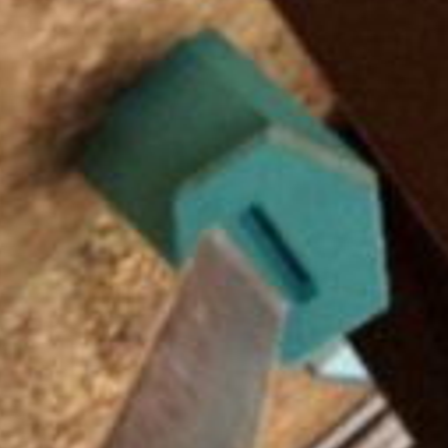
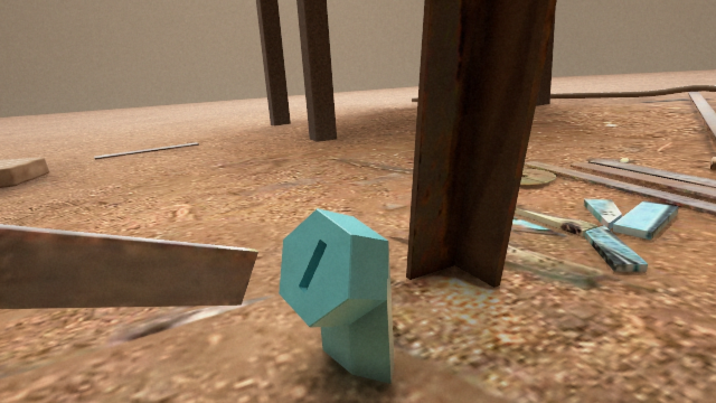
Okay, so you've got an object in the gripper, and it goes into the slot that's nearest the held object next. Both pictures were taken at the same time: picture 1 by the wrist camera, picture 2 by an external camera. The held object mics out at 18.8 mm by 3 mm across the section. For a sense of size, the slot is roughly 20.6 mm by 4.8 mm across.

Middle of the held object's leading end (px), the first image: (245, 267)
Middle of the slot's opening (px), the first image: (278, 254)
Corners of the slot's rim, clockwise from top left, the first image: (235, 215), (256, 201), (321, 292), (299, 306)
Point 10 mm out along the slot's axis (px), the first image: (275, 265)
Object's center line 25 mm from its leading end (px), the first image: (234, 299)
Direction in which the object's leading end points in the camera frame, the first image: [0.25, -0.03, 0.97]
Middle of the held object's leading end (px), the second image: (248, 277)
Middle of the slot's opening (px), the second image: (312, 266)
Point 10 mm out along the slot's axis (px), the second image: (291, 264)
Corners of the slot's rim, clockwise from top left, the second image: (319, 238), (327, 244), (305, 293), (298, 286)
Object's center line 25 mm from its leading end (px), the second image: (172, 274)
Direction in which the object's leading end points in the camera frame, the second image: [0.67, 0.16, 0.72]
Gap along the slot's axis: 26.8 mm
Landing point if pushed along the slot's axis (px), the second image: (309, 280)
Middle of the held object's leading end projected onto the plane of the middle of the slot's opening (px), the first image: (254, 237)
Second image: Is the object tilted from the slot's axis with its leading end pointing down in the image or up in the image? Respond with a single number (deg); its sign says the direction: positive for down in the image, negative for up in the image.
-0.8
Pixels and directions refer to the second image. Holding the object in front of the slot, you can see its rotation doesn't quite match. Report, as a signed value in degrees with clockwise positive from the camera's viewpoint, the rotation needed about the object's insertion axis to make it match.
+7.2 degrees
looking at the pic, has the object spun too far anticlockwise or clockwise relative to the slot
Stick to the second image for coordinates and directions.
anticlockwise
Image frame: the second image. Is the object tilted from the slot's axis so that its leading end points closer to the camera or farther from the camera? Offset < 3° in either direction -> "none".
none
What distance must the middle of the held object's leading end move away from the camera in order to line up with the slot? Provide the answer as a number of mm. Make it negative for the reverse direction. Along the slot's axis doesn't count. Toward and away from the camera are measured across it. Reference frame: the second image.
-0.7
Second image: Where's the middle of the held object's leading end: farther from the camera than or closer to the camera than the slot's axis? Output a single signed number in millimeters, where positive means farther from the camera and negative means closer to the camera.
0.7
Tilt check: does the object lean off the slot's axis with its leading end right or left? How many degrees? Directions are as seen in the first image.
0.5° right
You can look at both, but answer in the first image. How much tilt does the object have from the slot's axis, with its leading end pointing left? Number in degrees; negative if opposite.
-0.5
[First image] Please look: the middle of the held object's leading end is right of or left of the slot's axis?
Left
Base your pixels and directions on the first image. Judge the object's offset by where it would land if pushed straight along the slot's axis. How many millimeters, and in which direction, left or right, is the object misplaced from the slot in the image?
4.4 mm, left
